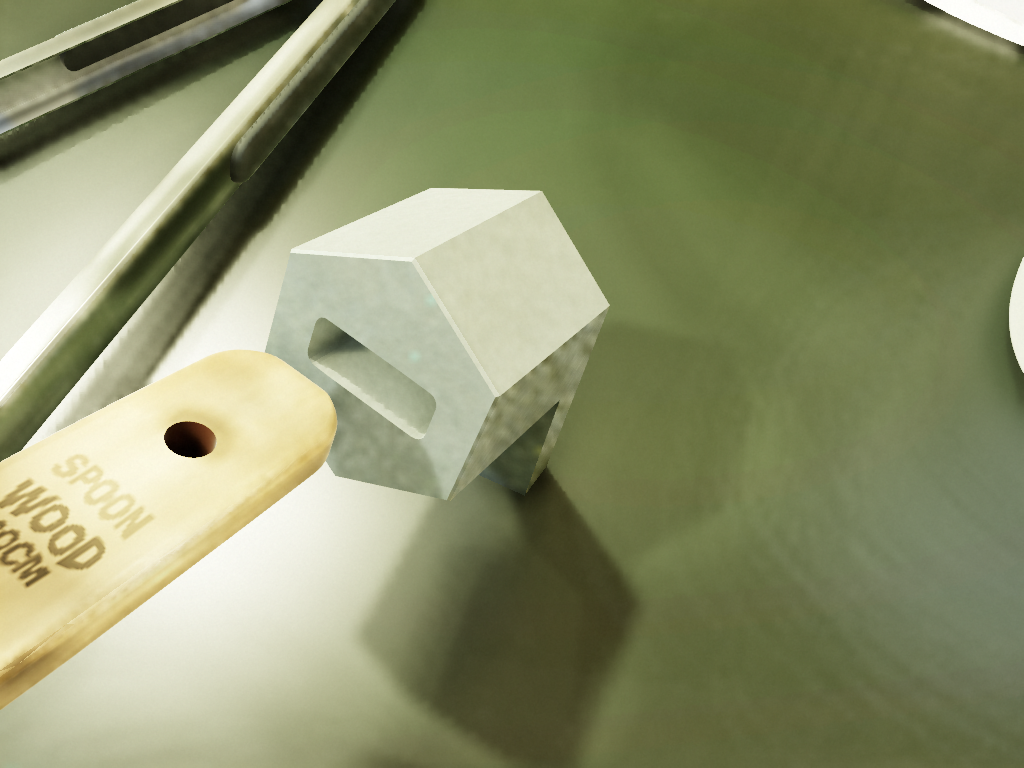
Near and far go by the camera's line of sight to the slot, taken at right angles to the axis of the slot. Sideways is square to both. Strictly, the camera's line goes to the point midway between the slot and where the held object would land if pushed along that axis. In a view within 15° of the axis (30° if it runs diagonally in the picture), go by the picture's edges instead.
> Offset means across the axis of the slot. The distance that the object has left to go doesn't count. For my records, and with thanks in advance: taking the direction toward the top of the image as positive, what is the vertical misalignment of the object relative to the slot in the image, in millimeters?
+4 mm
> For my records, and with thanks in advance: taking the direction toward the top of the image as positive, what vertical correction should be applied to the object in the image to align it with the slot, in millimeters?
-4 mm
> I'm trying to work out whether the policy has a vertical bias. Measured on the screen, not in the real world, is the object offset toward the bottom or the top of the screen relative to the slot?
Top
